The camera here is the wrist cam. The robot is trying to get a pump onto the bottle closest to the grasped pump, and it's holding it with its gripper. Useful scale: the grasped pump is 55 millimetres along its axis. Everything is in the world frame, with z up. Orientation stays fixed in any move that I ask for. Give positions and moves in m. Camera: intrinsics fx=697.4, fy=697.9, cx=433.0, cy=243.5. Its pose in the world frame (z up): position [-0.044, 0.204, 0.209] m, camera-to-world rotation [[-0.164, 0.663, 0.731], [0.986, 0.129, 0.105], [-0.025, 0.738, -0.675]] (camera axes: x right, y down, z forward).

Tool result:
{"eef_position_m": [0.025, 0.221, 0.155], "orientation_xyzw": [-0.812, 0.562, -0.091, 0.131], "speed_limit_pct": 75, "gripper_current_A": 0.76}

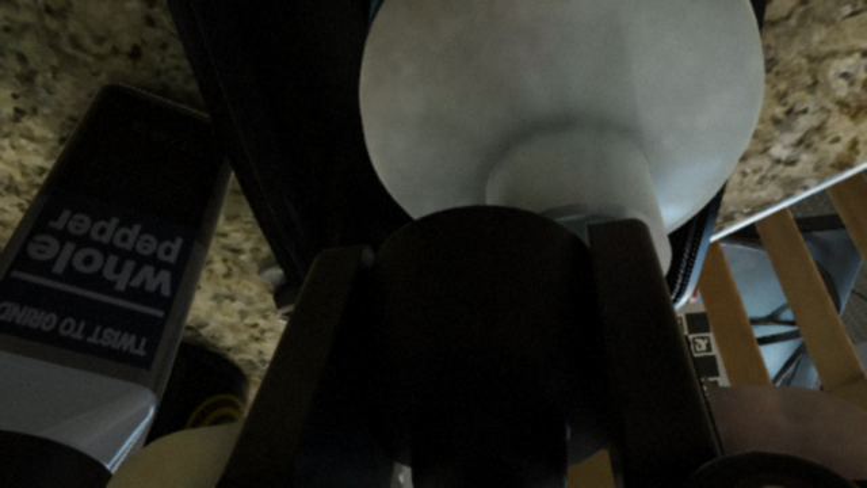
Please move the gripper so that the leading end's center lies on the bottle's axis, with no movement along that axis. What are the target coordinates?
[0.028, 0.235, 0.155]
